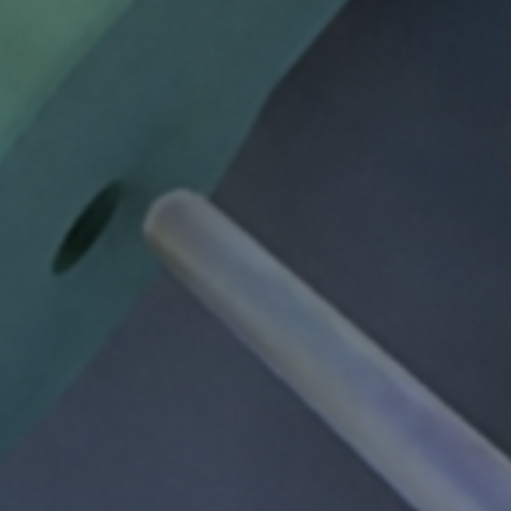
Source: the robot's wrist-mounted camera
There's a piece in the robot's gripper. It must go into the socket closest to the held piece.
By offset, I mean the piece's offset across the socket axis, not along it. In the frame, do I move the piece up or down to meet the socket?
down

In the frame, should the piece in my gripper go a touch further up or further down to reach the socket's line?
down

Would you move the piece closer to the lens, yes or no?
Yes

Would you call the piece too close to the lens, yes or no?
No

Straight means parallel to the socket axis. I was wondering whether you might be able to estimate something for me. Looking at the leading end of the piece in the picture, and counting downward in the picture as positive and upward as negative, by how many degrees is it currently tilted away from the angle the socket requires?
-6°

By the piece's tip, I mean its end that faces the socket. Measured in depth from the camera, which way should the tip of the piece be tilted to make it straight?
Toward the camera
